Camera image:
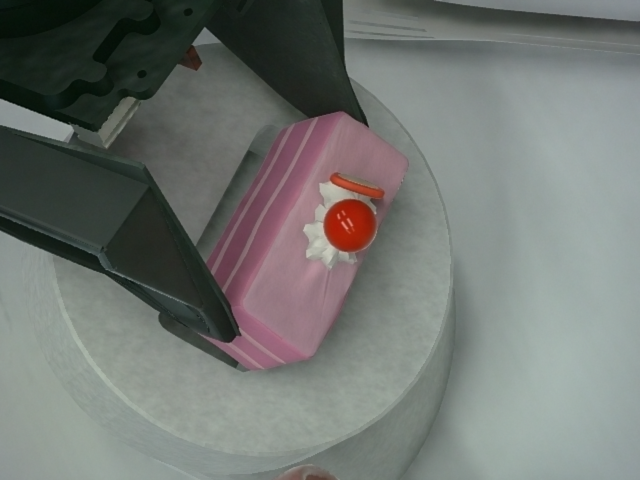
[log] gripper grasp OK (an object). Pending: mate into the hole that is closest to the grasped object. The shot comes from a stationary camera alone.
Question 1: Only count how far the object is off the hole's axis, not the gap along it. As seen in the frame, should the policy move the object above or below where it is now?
Above
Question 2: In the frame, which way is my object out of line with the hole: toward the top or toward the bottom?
bottom
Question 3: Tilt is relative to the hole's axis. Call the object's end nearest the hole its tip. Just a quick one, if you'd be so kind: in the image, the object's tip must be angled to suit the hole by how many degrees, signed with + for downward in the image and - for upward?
+3.3°
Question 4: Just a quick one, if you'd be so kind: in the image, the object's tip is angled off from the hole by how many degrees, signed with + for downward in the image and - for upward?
-3.3°
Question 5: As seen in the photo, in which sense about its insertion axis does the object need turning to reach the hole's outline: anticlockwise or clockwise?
anticlockwise
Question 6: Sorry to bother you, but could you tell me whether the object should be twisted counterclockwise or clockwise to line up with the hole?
Counterclockwise
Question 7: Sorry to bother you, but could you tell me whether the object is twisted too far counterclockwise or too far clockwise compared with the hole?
Clockwise
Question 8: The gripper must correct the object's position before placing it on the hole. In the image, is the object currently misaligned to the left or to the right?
To the right
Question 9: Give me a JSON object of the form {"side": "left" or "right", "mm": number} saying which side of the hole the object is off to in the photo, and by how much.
{"side": "right", "mm": 2}
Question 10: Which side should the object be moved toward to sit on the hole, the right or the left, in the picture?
left
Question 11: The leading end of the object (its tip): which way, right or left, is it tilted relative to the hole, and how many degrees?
Left, 11.0°
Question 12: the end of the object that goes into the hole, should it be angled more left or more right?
right
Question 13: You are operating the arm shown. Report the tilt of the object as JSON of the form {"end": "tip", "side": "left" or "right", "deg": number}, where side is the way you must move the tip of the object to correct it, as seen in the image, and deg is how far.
{"end": "tip", "side": "right", "deg": 11.0}
